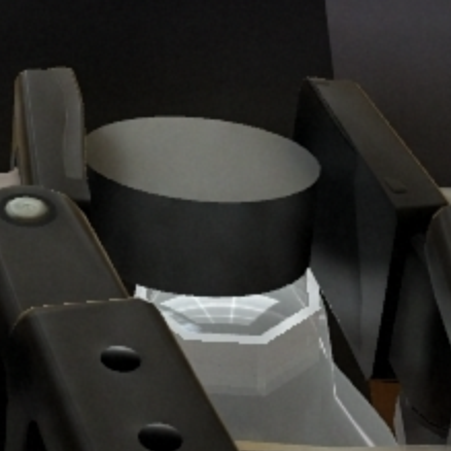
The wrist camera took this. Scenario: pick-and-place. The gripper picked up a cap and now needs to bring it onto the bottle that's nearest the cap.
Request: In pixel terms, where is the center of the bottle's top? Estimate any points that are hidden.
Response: [226, 279]
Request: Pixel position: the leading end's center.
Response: [190, 243]
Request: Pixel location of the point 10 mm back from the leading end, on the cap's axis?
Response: [196, 170]
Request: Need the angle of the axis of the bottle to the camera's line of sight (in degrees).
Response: 49°
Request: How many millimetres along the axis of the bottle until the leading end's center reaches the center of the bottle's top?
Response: 6 mm
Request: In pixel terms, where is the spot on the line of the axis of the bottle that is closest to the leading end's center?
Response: [225, 242]
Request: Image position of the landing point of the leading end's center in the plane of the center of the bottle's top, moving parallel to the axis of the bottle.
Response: [192, 280]
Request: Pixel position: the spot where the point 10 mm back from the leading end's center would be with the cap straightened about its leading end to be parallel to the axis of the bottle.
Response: [188, 180]
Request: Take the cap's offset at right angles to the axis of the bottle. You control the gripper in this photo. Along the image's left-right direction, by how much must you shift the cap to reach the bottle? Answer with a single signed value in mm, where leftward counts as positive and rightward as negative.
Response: -4 mm
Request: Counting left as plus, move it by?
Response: -4 mm
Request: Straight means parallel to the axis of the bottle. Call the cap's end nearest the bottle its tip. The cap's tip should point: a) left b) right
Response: b
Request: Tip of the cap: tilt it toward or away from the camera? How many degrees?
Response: Away, 15°
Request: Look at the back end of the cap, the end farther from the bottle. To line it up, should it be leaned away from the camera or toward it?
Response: Toward it
